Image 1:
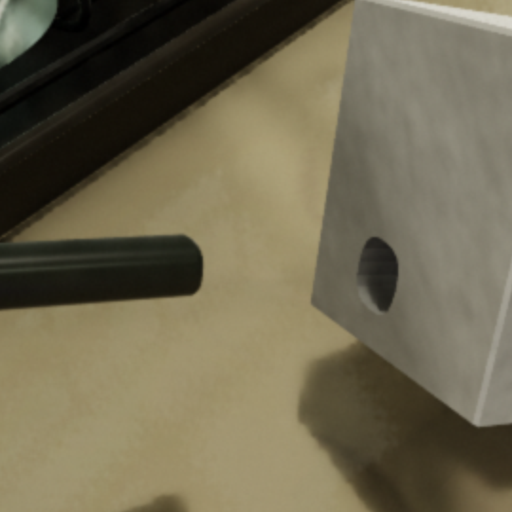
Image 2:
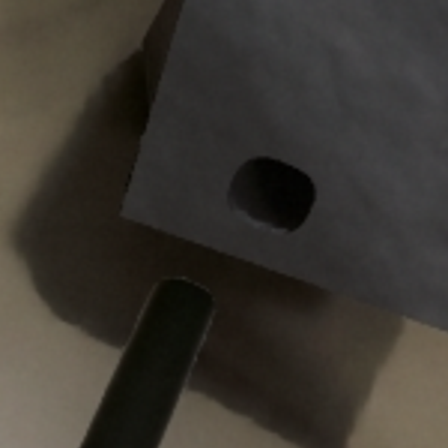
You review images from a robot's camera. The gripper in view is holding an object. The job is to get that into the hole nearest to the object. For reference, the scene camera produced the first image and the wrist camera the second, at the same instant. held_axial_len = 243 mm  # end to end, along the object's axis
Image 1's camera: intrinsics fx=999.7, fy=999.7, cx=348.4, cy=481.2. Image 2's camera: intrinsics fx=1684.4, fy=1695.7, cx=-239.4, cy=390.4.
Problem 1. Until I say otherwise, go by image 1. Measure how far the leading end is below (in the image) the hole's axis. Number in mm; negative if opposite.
-1.7
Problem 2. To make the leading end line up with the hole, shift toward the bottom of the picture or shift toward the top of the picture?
down
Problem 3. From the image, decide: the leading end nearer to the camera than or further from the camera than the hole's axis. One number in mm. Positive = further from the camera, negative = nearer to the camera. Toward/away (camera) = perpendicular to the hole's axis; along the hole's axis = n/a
3.8
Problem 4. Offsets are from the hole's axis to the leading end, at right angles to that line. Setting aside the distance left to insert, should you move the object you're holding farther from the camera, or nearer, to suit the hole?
Nearer
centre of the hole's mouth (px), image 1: (376, 275)
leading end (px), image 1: (196, 264)
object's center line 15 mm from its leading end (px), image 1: (85, 271)
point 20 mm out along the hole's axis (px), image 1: (251, 277)
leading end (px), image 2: (183, 299)
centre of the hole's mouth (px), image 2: (271, 195)
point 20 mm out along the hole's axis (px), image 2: (231, 284)
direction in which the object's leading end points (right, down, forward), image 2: [0.42, -0.64, 0.64]
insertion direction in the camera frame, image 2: [0.44, -0.60, 0.67]
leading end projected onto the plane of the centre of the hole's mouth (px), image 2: (239, 181)
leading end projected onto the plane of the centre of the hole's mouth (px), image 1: (362, 263)
